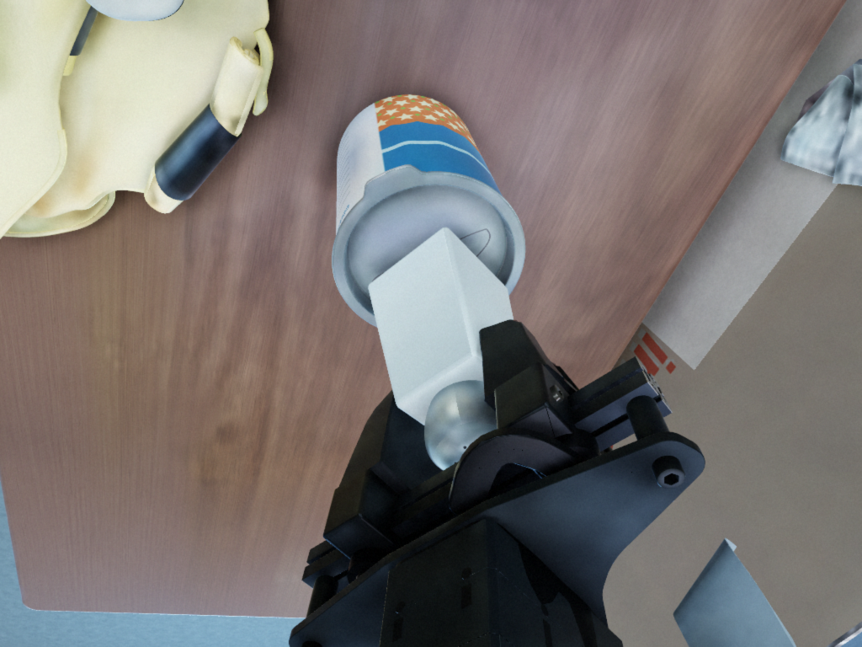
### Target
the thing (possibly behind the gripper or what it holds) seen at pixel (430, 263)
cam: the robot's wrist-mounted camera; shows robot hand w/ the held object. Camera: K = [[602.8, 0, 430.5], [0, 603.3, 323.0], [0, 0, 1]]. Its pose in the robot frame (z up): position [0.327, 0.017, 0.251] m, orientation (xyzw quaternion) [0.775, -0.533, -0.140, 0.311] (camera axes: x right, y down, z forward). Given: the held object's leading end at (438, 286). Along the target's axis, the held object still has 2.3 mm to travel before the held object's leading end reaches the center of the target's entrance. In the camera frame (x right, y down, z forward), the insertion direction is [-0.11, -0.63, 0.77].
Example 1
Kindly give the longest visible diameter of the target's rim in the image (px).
171 px
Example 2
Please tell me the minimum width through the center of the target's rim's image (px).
142 px
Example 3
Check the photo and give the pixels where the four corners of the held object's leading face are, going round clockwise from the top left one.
(365, 284), (445, 223), (508, 288), (432, 340)
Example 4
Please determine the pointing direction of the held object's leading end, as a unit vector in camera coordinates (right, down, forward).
[-0.12, -0.65, 0.75]
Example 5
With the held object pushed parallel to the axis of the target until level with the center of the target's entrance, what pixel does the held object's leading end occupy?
(437, 282)
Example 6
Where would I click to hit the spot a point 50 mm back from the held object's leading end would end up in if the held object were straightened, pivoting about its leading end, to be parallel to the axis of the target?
(460, 388)
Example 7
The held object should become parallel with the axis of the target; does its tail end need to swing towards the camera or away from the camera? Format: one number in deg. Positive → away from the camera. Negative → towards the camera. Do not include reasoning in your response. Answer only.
-2
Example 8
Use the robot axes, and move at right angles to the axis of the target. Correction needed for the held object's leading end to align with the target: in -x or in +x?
+x
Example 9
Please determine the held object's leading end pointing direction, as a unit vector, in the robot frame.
[0.02, 0.02, -1.00]
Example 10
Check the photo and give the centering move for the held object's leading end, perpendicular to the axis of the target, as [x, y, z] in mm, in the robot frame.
[6.3, 5.6, 0.0]
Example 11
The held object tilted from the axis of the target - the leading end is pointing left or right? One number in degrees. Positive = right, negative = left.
0
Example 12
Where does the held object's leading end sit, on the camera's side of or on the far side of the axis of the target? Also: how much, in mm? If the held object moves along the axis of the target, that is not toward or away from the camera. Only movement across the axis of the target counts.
far side, 8.3 mm
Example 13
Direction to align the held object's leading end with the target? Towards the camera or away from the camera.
towards
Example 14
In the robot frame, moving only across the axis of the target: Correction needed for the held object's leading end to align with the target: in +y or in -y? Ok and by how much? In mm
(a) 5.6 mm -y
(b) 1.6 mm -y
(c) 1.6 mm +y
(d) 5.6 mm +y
d
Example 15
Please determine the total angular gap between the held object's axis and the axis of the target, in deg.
2°
